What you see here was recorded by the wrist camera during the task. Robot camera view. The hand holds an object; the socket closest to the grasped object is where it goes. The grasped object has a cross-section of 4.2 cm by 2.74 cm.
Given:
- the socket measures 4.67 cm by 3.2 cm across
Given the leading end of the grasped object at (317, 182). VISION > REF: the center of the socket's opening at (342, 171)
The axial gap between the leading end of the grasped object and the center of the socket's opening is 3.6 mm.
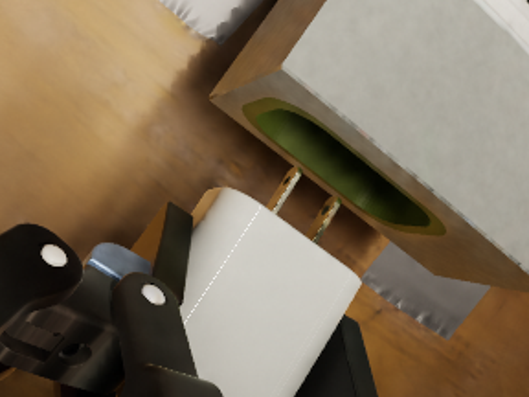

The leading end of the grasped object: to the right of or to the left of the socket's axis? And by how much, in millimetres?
3.5 mm left
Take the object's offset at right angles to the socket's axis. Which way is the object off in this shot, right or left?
It's off to the left.
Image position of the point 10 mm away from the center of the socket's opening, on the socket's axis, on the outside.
(319, 205)
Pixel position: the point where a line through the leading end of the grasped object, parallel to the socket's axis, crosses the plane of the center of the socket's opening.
(324, 171)
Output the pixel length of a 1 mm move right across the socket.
4.2
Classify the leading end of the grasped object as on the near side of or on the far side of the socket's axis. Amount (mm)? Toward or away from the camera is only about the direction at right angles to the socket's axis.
8.7 mm to the far side
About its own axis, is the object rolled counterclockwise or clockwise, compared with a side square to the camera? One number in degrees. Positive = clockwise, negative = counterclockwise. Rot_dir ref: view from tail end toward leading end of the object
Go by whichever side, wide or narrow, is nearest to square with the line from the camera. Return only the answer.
19
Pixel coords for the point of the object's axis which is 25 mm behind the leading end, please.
(264, 267)
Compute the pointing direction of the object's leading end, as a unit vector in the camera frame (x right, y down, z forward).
[0.53, -0.79, 0.31]
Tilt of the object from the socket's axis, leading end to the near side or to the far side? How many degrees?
4° to the far side
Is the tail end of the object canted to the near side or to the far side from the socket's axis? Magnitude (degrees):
4° to the near side
